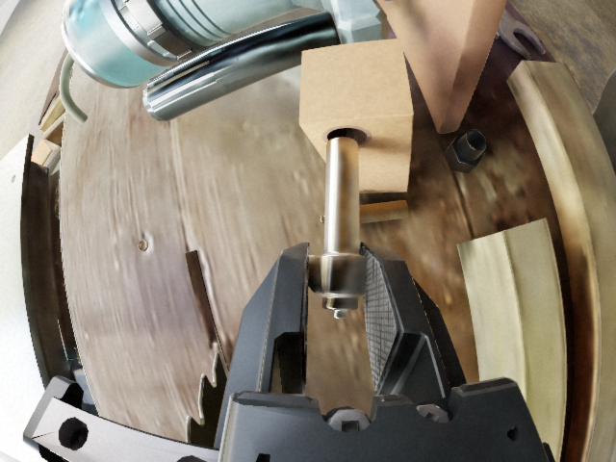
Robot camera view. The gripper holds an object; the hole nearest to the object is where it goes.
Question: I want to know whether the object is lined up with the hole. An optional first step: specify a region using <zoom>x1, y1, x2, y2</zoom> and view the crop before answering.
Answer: <zoom>230, 90, 380, 240</zoom>
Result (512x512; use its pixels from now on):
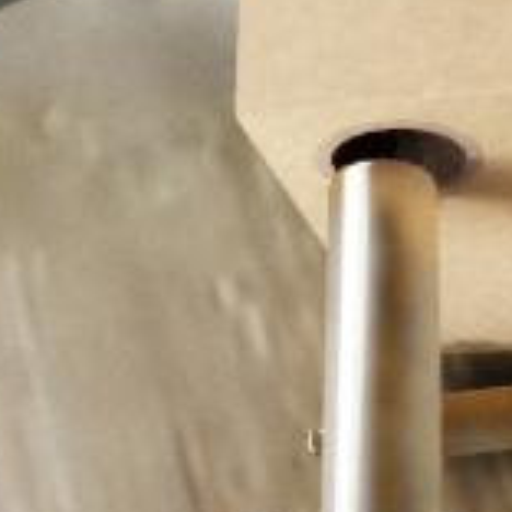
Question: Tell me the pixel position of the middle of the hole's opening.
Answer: (399, 160)
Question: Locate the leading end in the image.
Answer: (382, 184)
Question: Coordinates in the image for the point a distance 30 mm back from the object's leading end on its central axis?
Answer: (381, 447)
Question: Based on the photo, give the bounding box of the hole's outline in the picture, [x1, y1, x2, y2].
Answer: [331, 128, 466, 188]
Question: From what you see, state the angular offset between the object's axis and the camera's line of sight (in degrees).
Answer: 61 degrees
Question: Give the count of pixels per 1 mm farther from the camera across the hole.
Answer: 4.0
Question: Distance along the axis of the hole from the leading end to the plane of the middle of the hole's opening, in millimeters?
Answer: 1.8 mm
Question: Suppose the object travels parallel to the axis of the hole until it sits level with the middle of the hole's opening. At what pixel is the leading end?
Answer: (382, 169)
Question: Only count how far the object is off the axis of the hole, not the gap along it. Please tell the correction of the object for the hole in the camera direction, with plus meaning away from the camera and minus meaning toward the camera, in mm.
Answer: -2.4 mm
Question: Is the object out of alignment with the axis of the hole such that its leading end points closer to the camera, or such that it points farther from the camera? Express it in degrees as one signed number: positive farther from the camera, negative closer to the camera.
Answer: 4
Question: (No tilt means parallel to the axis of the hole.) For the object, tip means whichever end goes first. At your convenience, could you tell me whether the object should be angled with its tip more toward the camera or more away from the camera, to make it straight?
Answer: Toward
